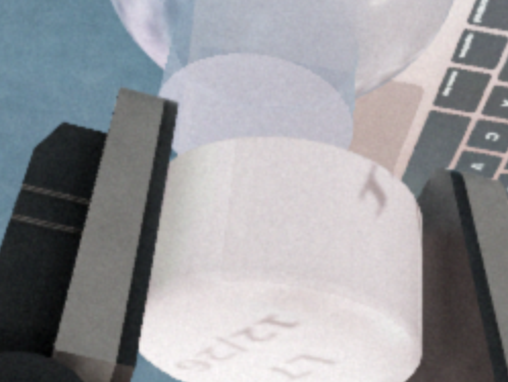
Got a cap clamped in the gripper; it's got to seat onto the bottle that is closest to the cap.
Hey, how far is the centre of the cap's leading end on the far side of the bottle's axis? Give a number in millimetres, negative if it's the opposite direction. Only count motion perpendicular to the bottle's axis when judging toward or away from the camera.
-1.9

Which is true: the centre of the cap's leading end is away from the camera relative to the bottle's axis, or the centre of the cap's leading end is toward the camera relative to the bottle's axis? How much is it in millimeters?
Toward, 1.9 mm

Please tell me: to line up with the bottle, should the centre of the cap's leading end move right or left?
Left

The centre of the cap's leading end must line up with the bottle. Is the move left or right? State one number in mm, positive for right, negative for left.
-5.3

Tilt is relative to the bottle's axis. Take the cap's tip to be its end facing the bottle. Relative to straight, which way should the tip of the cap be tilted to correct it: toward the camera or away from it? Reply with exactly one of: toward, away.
away

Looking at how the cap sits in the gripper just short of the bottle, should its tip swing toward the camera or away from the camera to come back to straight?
Its tip should swing 4.1° away from the camera.

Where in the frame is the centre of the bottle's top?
[253, 124]

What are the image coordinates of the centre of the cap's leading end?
[283, 215]

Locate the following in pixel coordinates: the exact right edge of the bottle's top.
[352, 138]

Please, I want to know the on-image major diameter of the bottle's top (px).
200 px

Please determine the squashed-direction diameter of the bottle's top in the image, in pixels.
128 px

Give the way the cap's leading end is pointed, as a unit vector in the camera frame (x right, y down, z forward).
[0.12, -0.78, 0.62]

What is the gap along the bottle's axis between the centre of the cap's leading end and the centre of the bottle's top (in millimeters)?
15.0 mm

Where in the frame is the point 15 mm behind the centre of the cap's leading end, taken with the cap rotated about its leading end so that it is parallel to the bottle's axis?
[269, 329]

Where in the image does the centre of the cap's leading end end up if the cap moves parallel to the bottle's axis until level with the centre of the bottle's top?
[295, 120]
